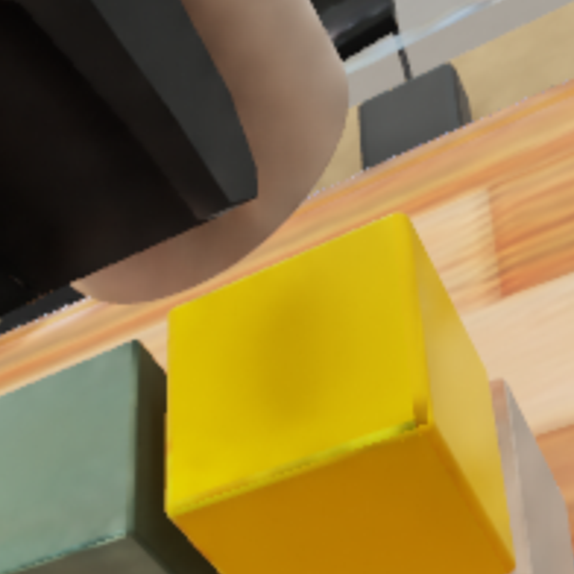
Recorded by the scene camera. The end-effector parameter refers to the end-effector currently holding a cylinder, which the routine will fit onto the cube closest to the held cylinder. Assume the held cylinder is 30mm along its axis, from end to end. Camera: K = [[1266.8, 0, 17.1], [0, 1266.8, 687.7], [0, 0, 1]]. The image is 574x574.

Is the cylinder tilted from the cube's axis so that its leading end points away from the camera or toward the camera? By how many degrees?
0°
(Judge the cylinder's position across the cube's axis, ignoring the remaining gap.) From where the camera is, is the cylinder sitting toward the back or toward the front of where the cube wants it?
front
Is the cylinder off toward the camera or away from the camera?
toward the camera
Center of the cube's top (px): [281, 358]
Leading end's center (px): [196, 172]
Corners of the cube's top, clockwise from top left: [162, 307], [403, 201], [430, 422], [160, 515]
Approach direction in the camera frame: [0.57, 0.43, 0.70]
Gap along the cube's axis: 25.0 mm
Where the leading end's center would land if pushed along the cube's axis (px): [310, 346]
